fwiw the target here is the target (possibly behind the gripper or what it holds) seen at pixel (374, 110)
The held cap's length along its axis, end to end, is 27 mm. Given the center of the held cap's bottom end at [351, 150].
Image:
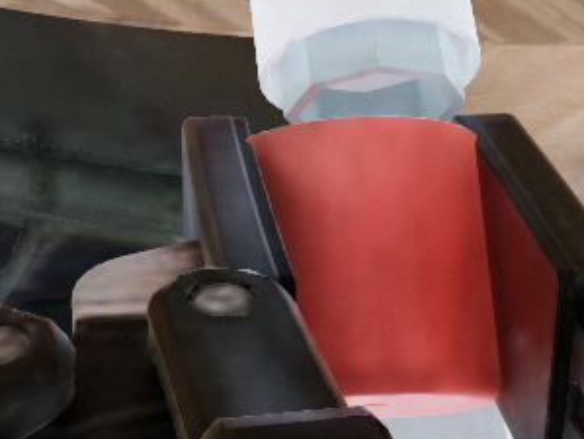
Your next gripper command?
Swing the held cap's rear end 2 deg right and 11 deg to the near side, pivoting on its leading end. Shift the held cap 3.0 mm right and 2.7 mm to the near side. Then guide it straight on.
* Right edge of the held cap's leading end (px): [479, 140]
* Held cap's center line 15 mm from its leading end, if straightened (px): [369, 283]
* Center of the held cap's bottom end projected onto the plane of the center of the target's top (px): [347, 125]
